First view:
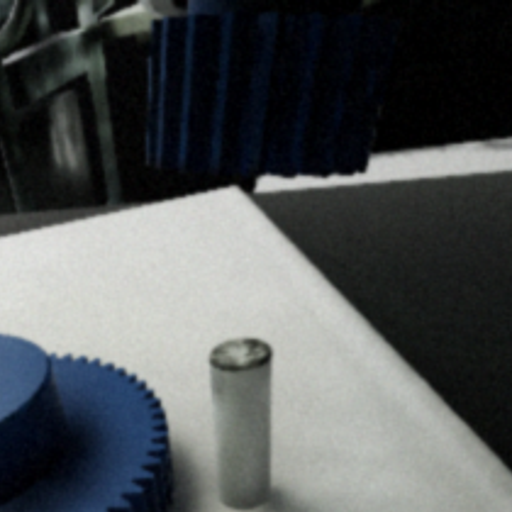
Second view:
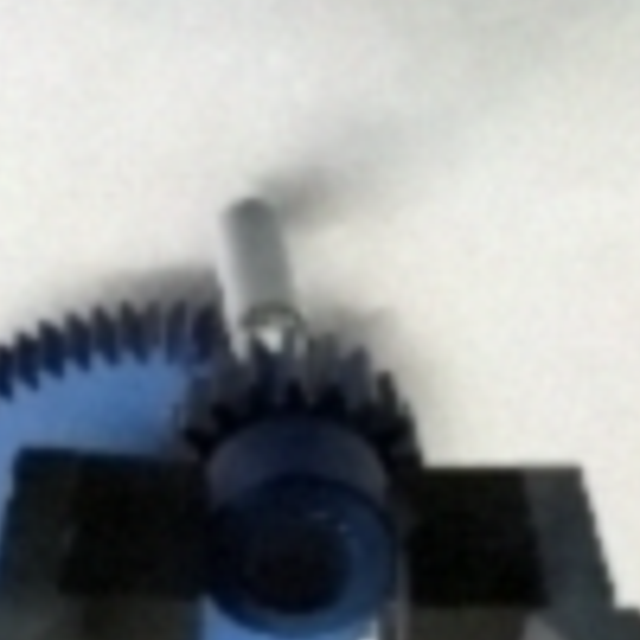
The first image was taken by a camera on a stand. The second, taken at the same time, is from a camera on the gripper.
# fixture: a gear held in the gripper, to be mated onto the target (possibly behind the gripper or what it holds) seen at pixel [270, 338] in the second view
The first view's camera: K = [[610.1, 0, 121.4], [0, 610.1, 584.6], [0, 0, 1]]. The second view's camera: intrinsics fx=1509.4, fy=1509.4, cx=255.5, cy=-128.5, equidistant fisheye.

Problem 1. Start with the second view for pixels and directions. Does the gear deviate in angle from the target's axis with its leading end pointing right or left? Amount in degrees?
right, 3 degrees
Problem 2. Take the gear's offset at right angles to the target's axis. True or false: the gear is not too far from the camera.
True
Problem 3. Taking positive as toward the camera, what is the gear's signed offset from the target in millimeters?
+2.1 mm
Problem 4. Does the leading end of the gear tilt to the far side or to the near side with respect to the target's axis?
far side
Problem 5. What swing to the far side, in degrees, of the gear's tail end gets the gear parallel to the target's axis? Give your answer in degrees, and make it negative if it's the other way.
12
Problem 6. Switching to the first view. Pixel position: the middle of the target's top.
(240,351)
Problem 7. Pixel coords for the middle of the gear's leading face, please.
(254,165)
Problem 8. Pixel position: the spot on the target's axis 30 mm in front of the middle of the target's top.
(231,21)
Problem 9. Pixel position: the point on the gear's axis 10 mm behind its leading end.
(271,30)
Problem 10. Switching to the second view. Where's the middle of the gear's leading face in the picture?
(290,440)
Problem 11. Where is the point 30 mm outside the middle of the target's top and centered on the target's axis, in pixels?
(310,540)
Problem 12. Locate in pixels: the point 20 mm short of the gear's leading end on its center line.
(298,558)
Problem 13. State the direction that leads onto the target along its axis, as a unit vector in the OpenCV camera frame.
[-0.10, -0.29, 0.95]
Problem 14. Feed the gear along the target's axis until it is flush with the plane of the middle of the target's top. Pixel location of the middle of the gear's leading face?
(267,322)
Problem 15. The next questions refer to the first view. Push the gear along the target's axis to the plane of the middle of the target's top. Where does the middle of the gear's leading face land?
(255,346)
